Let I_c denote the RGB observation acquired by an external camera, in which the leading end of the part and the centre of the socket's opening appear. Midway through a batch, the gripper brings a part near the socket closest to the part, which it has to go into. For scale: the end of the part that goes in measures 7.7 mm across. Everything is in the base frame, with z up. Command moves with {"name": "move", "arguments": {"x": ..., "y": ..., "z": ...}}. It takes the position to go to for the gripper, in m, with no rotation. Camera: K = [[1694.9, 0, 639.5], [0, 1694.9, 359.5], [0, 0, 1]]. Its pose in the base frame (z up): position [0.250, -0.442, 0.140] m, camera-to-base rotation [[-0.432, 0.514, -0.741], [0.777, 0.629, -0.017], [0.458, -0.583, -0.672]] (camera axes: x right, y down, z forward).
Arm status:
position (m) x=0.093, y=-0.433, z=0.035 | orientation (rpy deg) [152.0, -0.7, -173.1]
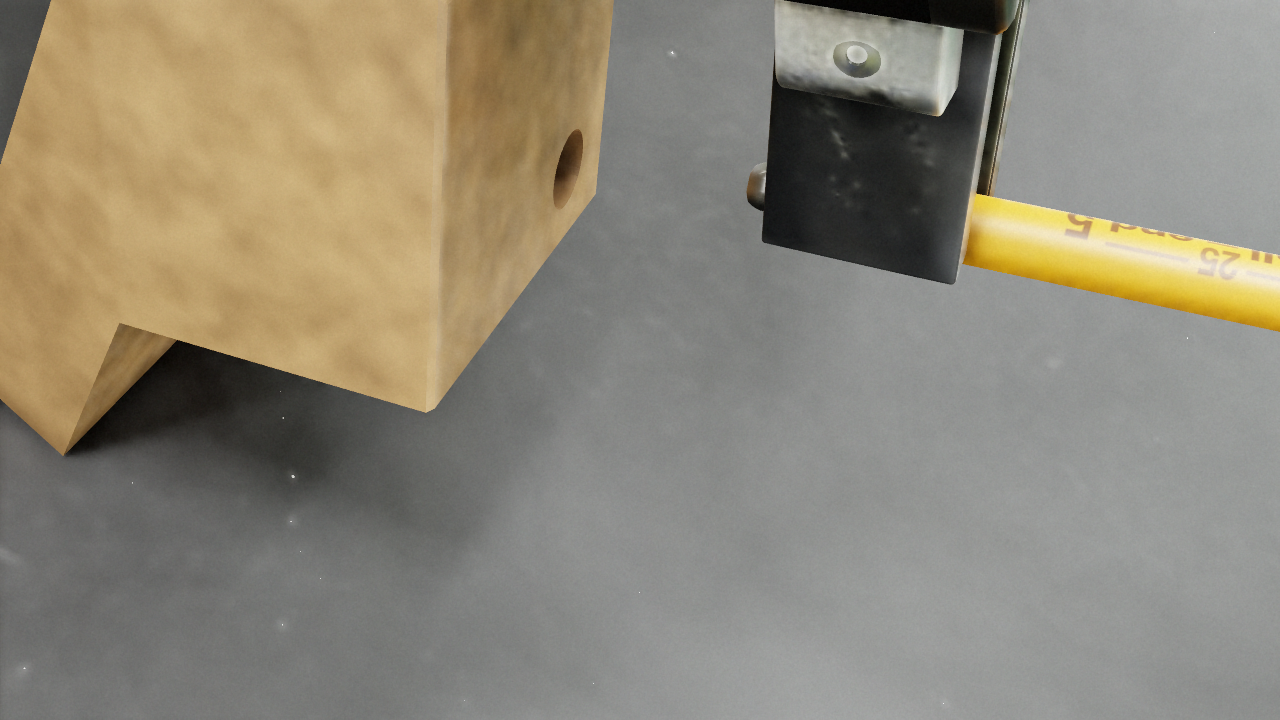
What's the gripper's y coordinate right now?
-0.433 m
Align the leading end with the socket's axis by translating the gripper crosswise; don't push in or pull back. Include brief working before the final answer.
Now at x=0.093, y=-0.433, z=0.035
Move by x=0.000, y=0.002, z=-0.004
x: 0.093 + 0.000 = 0.093
y: -0.433 + 0.002 = -0.431
z: 0.035 - 0.004 = 0.031
Final answer: {"name": "move", "arguments": {"x": 0.093, "y": -0.431, "z": 0.031}}
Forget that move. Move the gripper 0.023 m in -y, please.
{"name": "move", "arguments": {"x": 0.093, "y": -0.456, "z": 0.035}}
